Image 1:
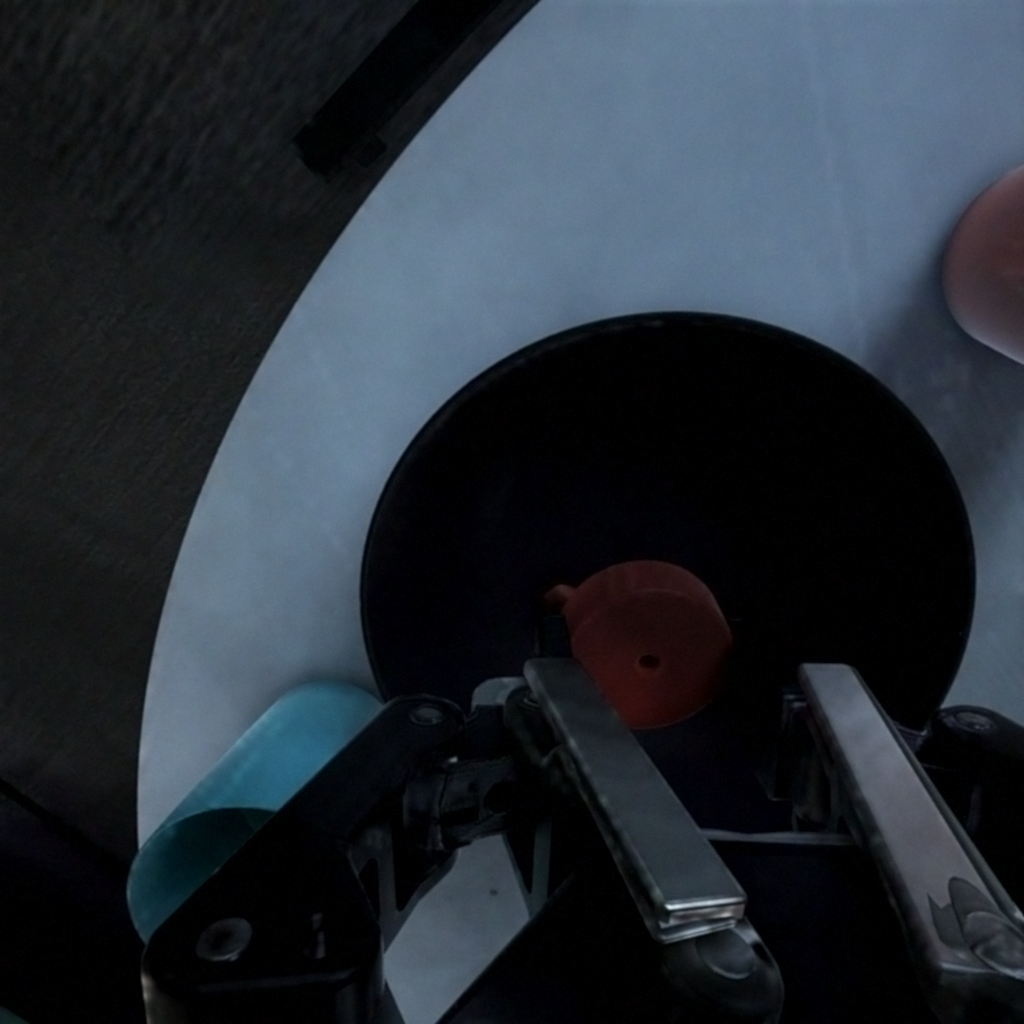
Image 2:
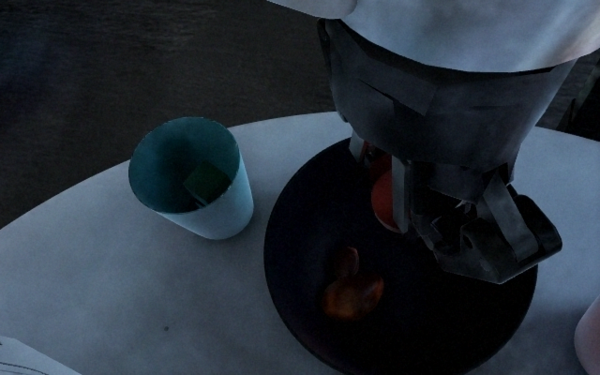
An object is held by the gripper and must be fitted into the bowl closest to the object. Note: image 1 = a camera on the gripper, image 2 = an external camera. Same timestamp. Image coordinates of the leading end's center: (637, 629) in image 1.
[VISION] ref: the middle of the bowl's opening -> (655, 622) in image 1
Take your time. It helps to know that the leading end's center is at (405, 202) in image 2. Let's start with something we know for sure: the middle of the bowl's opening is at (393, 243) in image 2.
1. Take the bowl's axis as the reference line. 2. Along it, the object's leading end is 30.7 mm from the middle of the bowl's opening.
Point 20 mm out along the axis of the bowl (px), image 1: (665, 659)
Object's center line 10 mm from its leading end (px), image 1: (645, 655)
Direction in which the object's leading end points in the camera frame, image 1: [-0.02, -0.44, 0.90]
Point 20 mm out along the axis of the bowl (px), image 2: (393, 233)
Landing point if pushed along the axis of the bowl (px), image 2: (404, 221)
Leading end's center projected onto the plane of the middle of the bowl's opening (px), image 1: (625, 575)

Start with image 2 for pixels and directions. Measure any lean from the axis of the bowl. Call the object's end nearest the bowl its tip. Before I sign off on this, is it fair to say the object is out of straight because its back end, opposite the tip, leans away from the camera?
No

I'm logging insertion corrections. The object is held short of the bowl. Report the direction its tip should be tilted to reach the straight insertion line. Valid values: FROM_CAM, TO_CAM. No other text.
TO_CAM

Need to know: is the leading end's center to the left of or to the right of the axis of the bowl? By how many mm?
Right, 6 mm

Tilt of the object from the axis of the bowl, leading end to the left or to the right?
Right

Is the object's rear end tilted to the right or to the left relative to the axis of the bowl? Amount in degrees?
Left, 3°

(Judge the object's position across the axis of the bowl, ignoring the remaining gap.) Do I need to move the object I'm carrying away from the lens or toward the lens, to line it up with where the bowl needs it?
I need to move it toward the lens.

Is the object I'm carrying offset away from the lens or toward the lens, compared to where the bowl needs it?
It's offset away from the lens.
